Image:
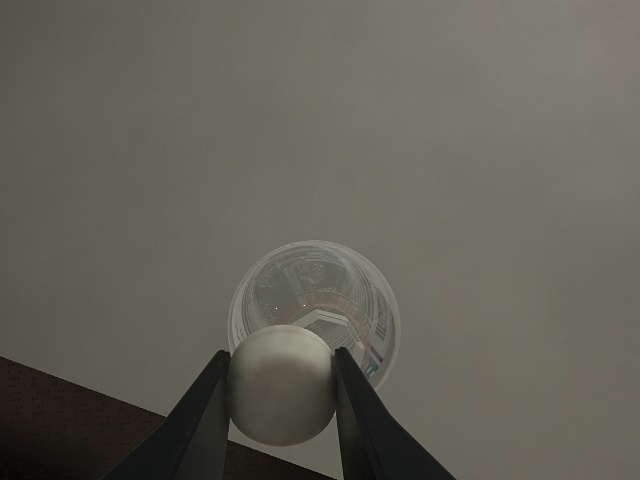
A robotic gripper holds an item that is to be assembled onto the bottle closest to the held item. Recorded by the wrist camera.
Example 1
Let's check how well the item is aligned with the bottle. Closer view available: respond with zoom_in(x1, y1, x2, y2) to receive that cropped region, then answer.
zoom_in(160, 230, 410, 480)
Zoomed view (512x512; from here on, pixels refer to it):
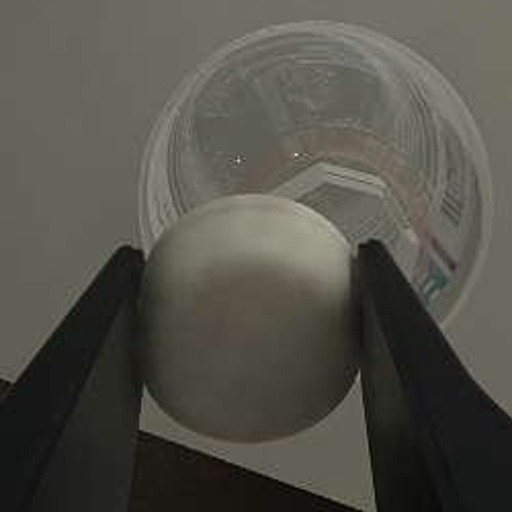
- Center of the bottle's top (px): [336, 256]
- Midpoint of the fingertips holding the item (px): [243, 260]
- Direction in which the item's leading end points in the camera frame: [-0.06, -0.28, 0.96]
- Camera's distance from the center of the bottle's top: 14.3 cm
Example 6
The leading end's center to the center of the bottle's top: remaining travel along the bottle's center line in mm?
Hard to tell when looking along the axis: probably 0 to 15 mm. A look from the side would help.
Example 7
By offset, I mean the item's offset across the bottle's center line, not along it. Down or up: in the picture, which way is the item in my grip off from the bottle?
down
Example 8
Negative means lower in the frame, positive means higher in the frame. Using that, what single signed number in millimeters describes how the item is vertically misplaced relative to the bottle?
-3 mm
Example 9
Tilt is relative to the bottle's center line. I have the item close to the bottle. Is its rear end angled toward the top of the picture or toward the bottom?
Bottom
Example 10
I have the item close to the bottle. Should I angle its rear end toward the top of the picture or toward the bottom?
Top
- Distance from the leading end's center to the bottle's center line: 12 mm
